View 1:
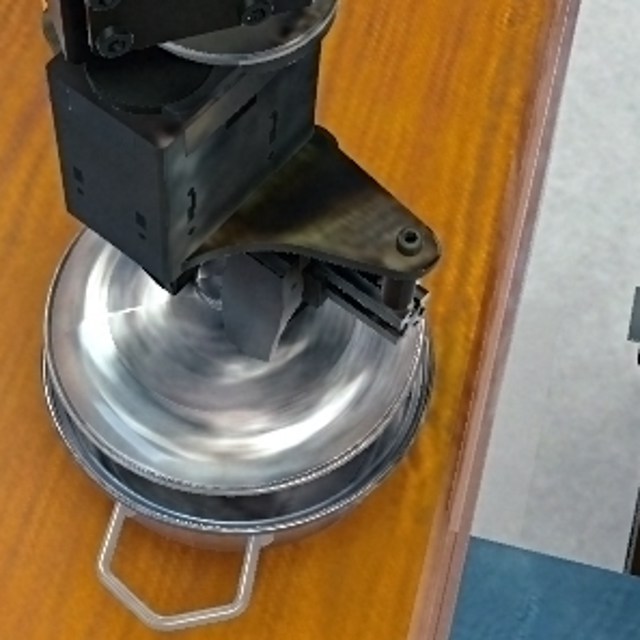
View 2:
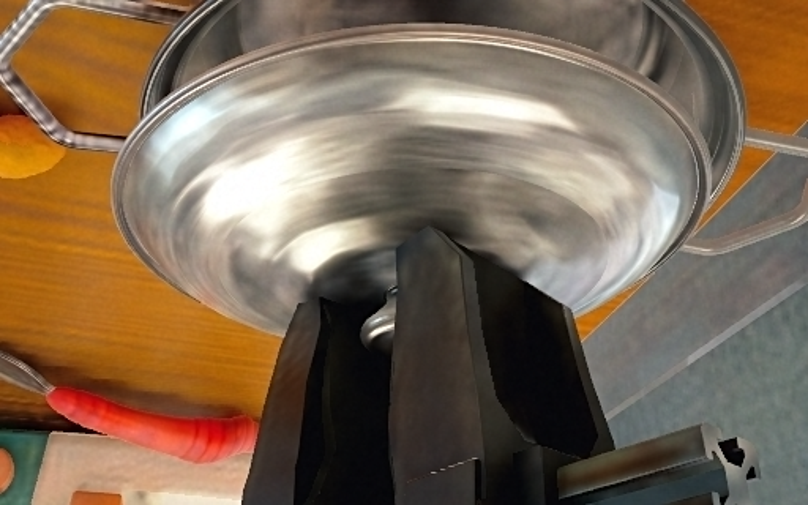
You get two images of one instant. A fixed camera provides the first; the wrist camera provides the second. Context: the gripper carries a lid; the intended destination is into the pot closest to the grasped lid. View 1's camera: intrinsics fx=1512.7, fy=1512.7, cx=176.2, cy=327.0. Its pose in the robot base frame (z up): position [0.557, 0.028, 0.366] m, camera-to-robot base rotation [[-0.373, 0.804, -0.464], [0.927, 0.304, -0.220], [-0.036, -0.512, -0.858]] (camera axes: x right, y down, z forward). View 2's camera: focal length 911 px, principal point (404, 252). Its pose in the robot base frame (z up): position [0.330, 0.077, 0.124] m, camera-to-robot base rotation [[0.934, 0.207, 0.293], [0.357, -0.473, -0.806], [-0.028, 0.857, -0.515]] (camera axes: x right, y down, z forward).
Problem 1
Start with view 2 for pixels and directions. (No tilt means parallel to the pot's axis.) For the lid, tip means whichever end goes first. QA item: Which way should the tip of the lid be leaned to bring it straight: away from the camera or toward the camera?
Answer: The tip should be leaned 3° away from the camera.

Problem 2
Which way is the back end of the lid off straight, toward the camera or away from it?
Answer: Away from the camera, by 3°.

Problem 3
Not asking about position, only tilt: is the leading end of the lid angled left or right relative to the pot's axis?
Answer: left

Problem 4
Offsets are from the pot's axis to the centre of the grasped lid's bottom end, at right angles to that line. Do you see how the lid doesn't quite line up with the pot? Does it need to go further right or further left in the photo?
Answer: It needs to go further right.
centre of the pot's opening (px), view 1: (236, 352)
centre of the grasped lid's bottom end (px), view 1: (236, 321)
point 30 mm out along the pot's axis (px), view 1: (236, 289)
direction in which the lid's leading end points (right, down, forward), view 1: [0.09, 0.47, 0.88]
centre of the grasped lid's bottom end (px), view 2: (413, 212)
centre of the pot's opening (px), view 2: (438, 171)
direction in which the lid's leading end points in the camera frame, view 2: [-0.02, -0.88, 0.47]
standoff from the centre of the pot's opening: 8.6 mm
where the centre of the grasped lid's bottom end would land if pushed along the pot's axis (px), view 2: (414, 170)
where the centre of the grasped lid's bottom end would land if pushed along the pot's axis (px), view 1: (236, 338)
